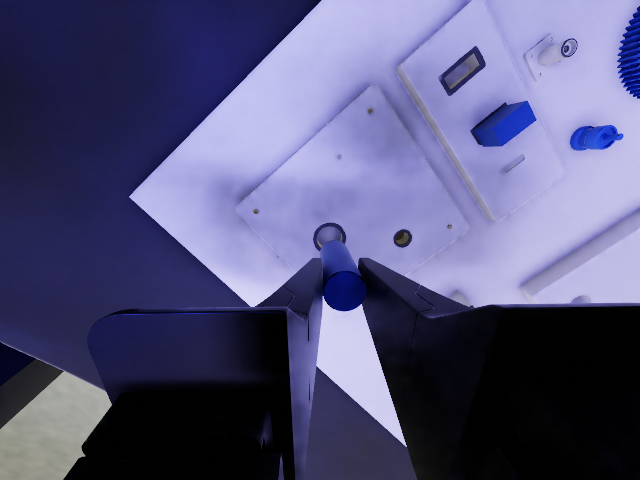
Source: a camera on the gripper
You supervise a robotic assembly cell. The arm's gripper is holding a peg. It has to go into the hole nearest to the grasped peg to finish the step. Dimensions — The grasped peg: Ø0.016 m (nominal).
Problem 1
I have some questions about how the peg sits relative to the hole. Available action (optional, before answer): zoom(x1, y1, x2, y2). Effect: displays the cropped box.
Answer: zoom(270, 200, 400, 330)
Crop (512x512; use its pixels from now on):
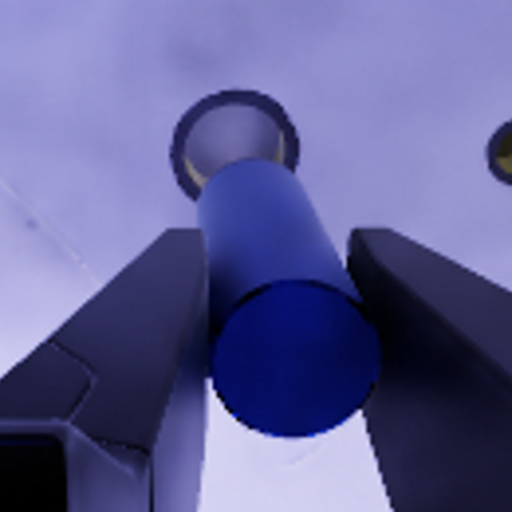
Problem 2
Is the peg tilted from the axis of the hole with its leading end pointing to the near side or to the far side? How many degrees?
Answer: 6° to the far side
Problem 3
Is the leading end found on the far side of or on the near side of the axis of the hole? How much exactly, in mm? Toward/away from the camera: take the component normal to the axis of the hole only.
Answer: 1.6 mm to the near side
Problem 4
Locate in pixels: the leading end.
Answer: (252, 212)
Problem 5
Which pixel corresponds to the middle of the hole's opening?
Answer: (234, 153)
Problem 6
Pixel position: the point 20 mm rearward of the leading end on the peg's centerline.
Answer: (265, 258)
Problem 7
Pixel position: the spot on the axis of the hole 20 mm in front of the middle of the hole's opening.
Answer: (245, 196)
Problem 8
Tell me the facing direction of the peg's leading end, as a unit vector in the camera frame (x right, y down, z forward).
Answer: [-0.03, -0.22, 0.97]
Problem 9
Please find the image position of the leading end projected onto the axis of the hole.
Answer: (251, 223)
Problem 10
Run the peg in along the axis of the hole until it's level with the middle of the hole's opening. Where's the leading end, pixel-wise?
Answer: (235, 143)
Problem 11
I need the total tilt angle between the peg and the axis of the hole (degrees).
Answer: 6
